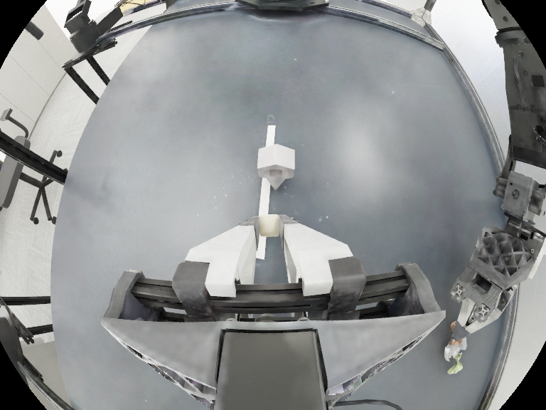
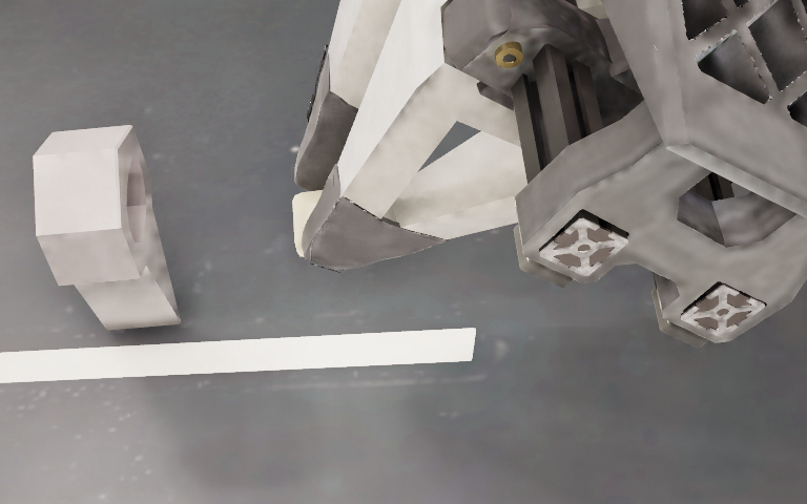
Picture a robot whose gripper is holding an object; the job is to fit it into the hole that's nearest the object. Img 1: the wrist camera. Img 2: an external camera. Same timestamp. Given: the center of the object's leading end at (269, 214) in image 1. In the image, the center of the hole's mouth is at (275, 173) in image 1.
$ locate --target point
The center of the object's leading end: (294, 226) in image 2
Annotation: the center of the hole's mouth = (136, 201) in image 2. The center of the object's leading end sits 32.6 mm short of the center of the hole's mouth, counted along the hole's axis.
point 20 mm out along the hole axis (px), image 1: (275, 197)
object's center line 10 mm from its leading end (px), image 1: (269, 227)
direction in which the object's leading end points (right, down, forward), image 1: [-0.03, -0.97, 0.25]
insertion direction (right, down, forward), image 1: [0.04, -0.97, 0.26]
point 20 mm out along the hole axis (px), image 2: (229, 192)
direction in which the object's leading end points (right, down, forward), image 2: [-0.99, 0.13, 0.03]
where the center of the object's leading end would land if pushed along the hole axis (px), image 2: (143, 239)
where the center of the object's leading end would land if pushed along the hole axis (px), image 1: (270, 176)

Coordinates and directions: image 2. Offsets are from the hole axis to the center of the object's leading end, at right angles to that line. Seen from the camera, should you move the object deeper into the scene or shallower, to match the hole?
Shallower

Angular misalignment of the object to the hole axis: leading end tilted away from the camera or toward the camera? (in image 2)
toward

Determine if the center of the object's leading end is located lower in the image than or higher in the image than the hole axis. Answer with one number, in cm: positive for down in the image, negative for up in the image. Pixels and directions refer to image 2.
+0.8

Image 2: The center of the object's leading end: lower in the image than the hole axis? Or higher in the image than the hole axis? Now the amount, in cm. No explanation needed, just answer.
0.8 cm lower

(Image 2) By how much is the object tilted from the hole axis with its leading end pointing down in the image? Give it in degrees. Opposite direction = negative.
+2.6

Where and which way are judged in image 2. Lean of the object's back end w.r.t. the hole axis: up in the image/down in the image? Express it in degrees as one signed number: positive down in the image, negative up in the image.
-2.6
